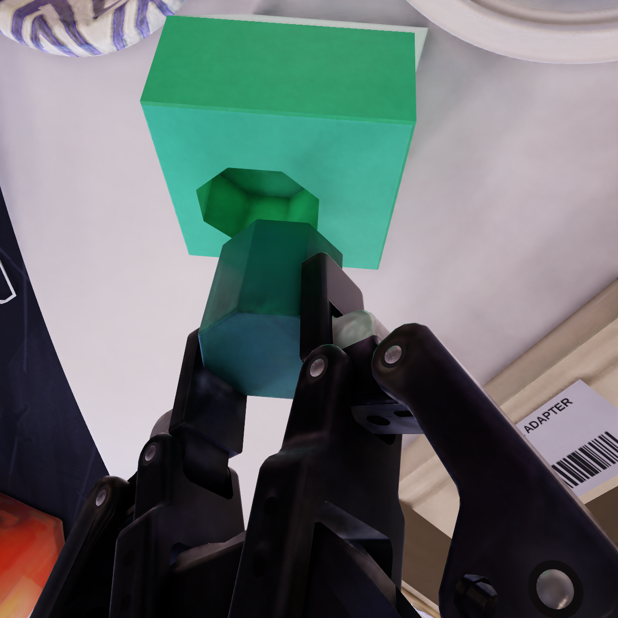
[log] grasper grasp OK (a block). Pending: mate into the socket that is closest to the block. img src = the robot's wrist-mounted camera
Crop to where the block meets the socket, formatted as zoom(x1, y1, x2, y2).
zoom(150, 90, 490, 430)
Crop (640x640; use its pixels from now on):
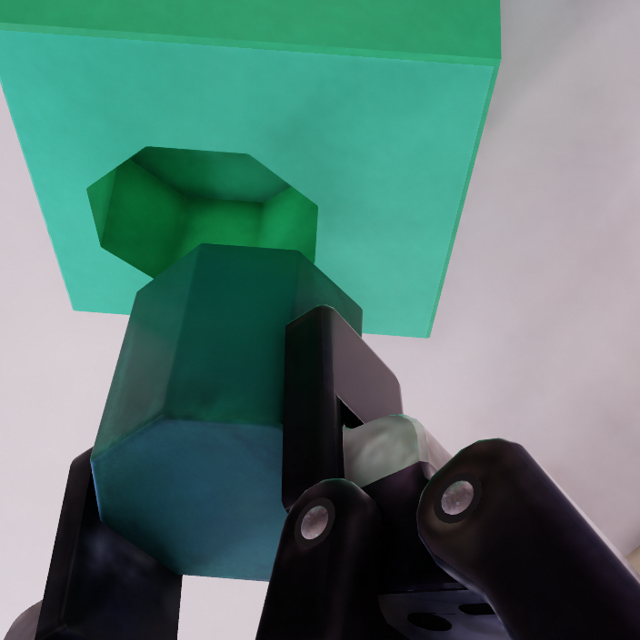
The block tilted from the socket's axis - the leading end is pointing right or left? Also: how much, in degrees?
Right, 2°
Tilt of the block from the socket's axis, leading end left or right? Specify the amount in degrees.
Right, 2°
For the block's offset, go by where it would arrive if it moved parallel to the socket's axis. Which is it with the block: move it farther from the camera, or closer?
Move it closer to the camera, 3.5 mm.
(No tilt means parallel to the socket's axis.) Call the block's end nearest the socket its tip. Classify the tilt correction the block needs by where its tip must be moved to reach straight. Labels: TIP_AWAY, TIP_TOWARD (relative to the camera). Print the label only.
TIP_TOWARD
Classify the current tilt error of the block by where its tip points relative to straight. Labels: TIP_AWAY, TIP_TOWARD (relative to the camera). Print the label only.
TIP_AWAY
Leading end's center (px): [249, 333]
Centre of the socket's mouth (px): [204, 227]
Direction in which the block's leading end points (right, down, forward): [0.07, -0.72, 0.69]
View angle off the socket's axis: 53°
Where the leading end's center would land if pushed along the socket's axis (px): [259, 247]
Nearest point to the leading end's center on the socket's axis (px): [191, 314]
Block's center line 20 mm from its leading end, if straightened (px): [237, 434]
